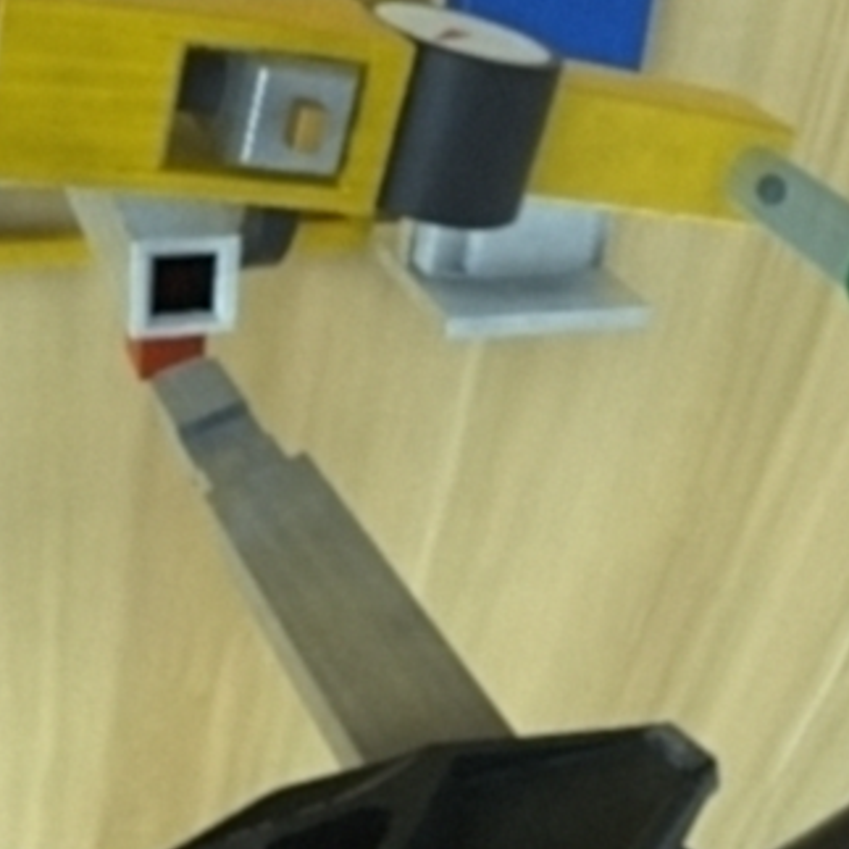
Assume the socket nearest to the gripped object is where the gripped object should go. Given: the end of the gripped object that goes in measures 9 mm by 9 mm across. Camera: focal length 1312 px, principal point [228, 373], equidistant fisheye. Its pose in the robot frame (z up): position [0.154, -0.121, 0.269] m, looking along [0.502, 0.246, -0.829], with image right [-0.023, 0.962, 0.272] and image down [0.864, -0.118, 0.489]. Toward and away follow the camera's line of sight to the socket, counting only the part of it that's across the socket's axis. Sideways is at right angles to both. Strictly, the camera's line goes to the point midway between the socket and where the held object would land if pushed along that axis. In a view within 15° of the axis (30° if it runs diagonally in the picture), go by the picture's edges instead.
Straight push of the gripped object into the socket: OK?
Not yet. Swing the gripped object's back end 4° left, pivoting on its leading end. Twist it 17° clockwise, as seen from its back end. Move the gripped object 6.3 mm right and 2.1 mm toward the camera. Then slide it straight in.
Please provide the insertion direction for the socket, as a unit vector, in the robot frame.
[0.00, 0.00, -1.00]
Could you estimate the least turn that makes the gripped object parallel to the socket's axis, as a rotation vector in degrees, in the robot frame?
[3, 2, 0]
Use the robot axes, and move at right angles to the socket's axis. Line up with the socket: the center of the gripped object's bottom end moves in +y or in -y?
+y
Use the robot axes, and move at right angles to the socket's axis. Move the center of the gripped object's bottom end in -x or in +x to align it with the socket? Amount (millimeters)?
4.5 mm -x
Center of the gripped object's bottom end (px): [182, 385]
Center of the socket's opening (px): [185, 287]
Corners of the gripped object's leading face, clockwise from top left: [148, 372], [201, 350], [216, 397], [164, 418]
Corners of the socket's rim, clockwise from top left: [150, 256], [223, 251], [219, 317], [148, 323]
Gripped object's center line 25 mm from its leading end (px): [249, 487]
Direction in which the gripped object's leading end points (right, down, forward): [-0.32, -0.45, 0.83]
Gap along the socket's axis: 18.0 mm
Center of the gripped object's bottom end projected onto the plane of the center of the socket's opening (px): [151, 320]
